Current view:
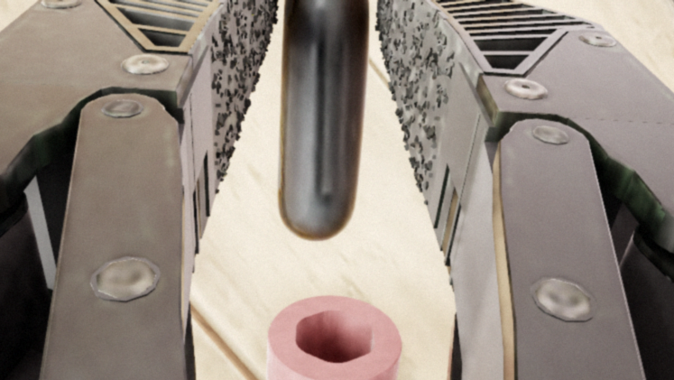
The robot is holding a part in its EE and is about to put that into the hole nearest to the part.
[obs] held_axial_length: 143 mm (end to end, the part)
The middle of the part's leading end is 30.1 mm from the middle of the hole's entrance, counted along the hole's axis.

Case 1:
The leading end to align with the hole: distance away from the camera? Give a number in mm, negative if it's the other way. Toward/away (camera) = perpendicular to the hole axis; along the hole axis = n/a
0.4
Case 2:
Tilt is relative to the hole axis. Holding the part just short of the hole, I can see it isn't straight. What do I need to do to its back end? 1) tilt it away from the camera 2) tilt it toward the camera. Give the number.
2
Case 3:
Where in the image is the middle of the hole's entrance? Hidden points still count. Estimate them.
(335, 335)
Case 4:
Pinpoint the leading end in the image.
(313, 238)
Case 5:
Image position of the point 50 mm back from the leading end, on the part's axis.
(324, 28)
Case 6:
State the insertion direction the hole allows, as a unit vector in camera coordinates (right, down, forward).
[-0.07, 0.89, 0.46]
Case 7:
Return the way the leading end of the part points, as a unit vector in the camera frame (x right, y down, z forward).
[-0.05, 0.95, 0.31]
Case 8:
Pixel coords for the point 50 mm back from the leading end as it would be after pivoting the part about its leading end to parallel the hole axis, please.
(326, 34)
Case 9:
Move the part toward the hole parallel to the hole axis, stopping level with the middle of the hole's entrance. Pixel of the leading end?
(307, 334)
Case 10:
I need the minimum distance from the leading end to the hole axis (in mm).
7.4 mm
